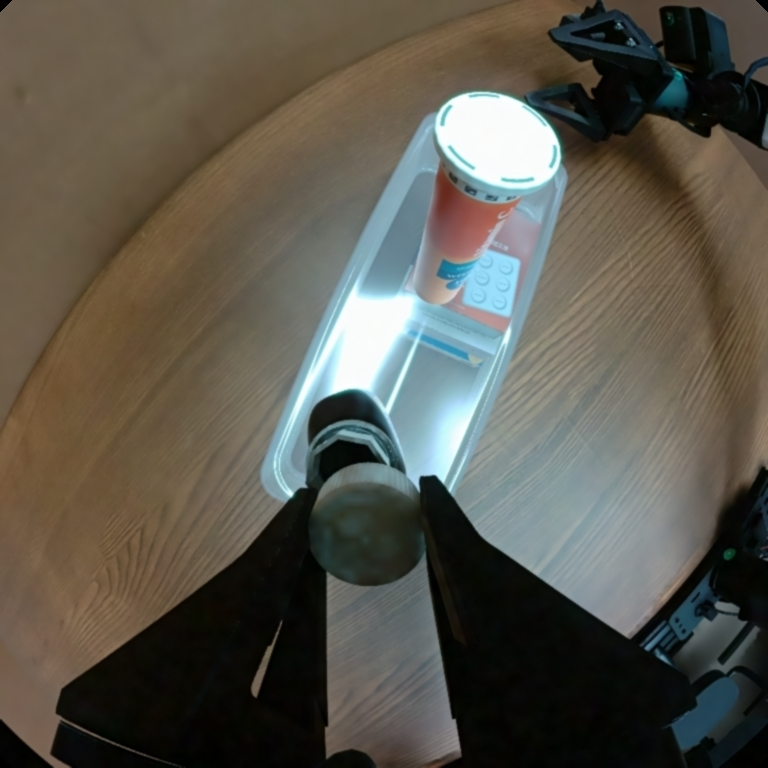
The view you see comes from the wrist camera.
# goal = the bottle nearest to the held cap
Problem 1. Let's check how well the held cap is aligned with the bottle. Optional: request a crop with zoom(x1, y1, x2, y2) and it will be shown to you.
zoom(220, 400, 490, 670)
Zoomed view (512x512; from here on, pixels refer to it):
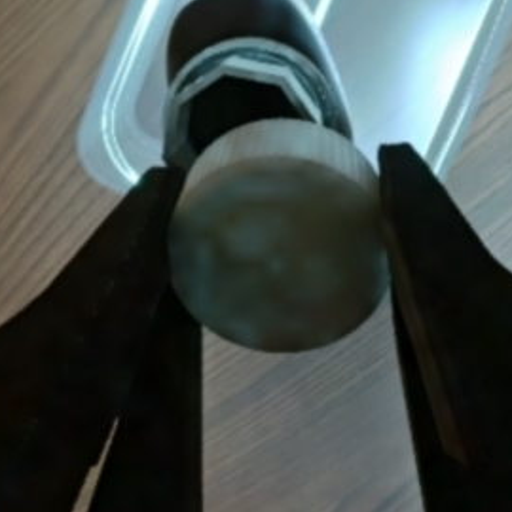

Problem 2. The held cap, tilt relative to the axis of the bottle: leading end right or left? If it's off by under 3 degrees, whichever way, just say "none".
none

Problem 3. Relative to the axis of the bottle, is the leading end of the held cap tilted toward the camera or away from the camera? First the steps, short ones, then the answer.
If it were straight, the held cap would be seen about 19° from end-on
It's seen about 24° from end-on
Its tail end leans 24 - 19 = 5° away from the camera, so its leading end points toward the camera
Final answer: toward

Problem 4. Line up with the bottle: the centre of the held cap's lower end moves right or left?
left

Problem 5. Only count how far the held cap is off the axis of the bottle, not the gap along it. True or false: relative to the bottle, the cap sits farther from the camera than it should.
True

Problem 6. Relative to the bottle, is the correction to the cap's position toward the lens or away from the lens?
Toward the lens
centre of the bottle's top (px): (240, 144)
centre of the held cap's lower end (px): (283, 215)
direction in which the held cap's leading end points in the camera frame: [0.01, -0.07, 1.00]

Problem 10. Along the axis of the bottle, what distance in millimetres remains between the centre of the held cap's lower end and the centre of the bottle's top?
Can't tell exactly when looking along the axis: roughly 0 to 8 mm. A side view would settle it.
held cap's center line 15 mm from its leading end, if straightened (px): (278, 252)
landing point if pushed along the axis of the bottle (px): (284, 207)
